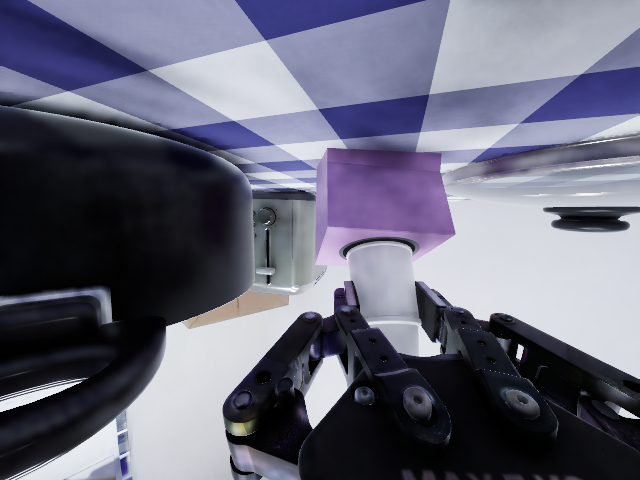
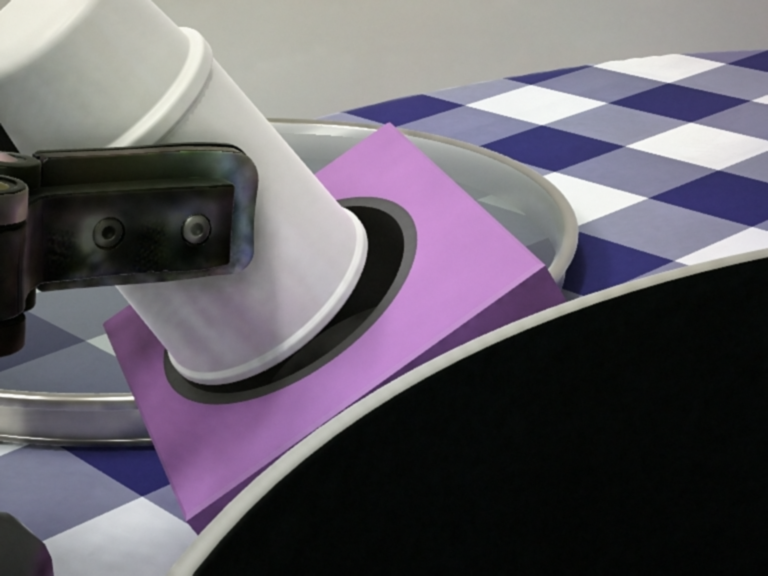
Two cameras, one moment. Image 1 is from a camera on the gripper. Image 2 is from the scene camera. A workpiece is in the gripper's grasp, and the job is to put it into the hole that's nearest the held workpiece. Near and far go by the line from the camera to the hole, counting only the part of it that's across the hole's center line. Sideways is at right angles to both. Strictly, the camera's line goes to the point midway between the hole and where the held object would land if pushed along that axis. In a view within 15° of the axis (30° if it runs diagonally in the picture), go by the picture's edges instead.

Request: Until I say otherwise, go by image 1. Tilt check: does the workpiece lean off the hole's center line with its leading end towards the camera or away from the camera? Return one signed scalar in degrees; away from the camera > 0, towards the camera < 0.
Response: 3
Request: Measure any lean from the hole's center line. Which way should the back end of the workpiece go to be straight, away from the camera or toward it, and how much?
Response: Away from the camera, 3 degrees.
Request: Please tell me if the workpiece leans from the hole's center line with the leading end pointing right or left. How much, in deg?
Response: 1° left
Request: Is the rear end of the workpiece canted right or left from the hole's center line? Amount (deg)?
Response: 1° right
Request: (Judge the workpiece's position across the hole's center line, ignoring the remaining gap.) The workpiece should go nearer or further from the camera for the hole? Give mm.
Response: Further, 3.0 mm.
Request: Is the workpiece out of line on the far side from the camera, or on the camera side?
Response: On the camera side, 3.0 mm.
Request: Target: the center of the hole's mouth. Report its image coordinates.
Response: x=377, y=252
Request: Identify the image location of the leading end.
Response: x=378, y=254
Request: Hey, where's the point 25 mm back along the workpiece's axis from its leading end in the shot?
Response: x=382, y=288
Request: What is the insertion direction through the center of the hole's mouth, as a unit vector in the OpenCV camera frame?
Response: [0.01, -0.92, 0.40]
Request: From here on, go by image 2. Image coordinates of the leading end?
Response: x=268, y=295
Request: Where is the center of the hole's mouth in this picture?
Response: x=287, y=295
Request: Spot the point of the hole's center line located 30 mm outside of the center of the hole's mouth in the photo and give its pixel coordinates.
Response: x=202, y=177
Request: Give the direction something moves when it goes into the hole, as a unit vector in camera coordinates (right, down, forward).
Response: [0.48, 0.72, 0.50]
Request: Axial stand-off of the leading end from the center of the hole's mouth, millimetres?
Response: 2.8 mm
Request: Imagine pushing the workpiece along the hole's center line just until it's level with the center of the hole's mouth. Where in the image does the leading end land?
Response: x=276, y=306
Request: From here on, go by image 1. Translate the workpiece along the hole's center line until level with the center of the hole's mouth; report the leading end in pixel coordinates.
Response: x=378, y=250
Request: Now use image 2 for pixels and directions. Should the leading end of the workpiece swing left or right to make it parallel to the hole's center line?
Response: Left
